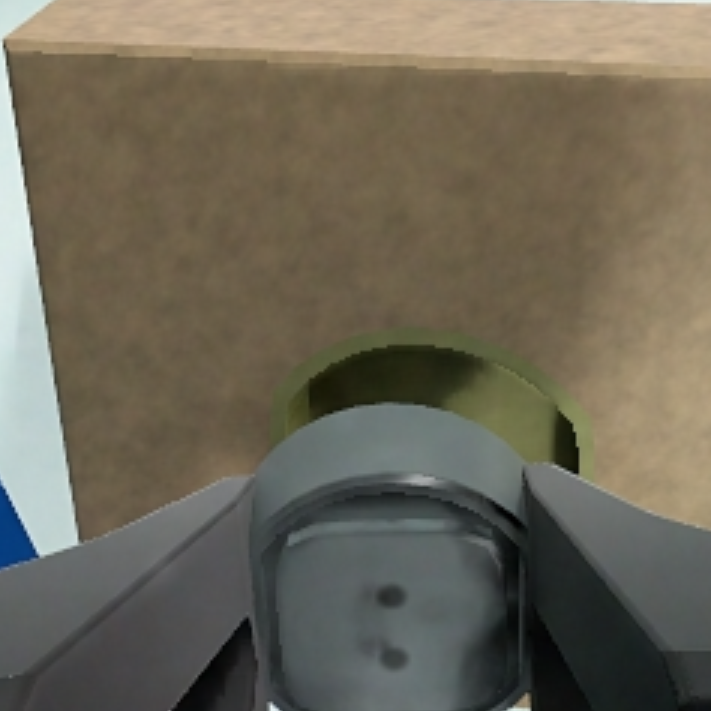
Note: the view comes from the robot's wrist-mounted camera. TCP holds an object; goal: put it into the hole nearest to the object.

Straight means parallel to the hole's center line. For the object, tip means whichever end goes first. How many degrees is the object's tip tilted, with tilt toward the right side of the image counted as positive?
-12°
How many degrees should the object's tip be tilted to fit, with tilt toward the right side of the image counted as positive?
12°
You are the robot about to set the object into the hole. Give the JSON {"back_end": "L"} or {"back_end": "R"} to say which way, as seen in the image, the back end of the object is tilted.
{"back_end": "R"}
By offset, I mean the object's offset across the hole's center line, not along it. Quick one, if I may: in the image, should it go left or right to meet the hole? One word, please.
right
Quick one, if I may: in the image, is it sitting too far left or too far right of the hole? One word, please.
left
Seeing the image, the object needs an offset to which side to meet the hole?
The right
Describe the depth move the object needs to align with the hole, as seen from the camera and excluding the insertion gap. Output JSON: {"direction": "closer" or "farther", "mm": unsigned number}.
{"direction": "farther", "mm": 5}
